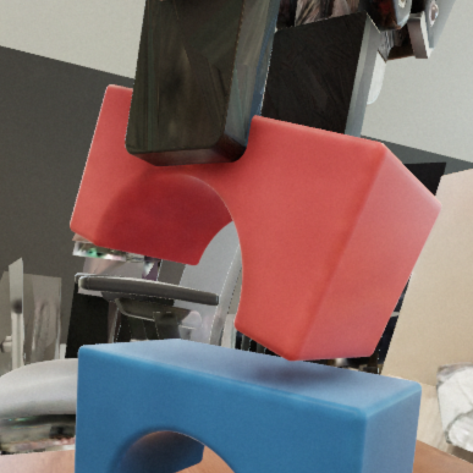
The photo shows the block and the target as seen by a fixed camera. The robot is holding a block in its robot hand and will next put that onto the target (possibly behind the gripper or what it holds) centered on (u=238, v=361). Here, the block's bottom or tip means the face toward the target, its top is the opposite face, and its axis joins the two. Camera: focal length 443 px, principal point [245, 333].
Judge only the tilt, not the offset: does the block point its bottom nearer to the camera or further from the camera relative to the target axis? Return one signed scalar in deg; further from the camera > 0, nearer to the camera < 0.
9
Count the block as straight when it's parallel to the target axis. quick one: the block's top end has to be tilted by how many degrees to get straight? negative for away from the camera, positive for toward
-9°
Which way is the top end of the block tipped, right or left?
It's tipped right.
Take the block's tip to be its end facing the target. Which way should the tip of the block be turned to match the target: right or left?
Right
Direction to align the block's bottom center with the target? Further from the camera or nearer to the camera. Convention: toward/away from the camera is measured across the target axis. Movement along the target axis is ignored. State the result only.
Nearer
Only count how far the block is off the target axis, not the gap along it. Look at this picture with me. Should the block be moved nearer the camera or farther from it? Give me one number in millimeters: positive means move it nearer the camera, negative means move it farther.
+6 mm
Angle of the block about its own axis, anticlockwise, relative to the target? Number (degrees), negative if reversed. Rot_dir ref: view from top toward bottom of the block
-2
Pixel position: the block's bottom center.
[210, 290]
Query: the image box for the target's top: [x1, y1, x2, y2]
[74, 337, 425, 412]
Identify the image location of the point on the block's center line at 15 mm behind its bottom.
[237, 216]
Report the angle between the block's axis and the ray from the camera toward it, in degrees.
79°
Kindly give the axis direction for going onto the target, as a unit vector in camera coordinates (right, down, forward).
[-0.07, 0.99, 0.11]
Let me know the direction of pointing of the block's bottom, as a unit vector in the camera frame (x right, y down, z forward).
[-0.35, 0.90, 0.24]
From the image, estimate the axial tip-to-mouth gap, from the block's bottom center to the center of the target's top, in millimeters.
13 mm
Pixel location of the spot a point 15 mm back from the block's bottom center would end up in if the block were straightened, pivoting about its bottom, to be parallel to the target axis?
[215, 212]
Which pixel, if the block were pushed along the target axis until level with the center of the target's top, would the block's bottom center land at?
[206, 355]
